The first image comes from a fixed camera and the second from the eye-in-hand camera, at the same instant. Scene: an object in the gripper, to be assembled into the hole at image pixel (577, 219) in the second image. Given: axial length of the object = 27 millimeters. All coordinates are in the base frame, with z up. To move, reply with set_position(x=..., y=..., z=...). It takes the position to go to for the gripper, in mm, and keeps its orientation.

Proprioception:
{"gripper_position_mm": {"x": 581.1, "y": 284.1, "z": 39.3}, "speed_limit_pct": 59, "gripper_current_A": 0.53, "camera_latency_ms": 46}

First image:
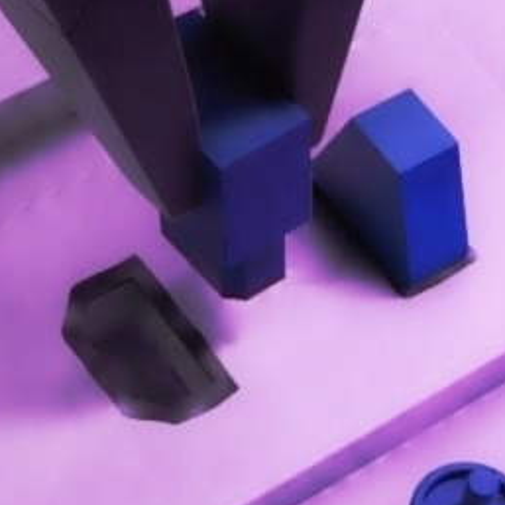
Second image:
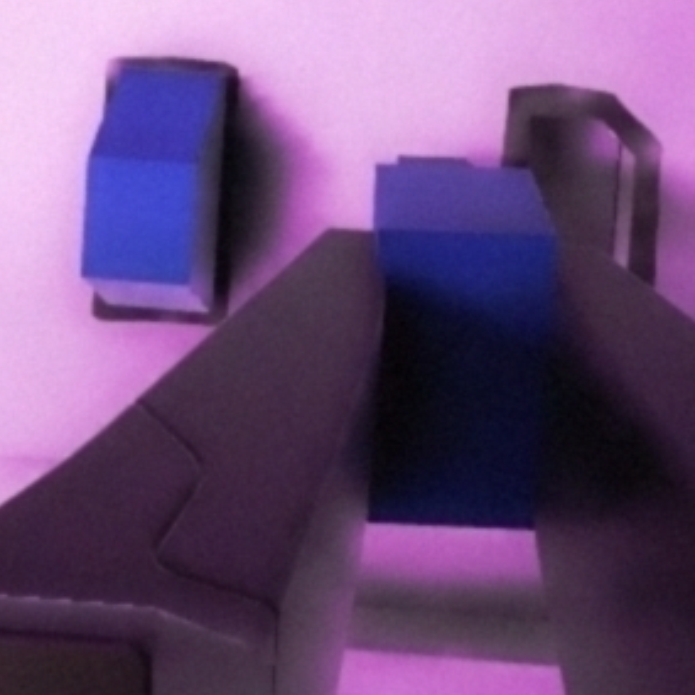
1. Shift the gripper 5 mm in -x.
set_position(x=576.1, y=284.1, z=39.3)
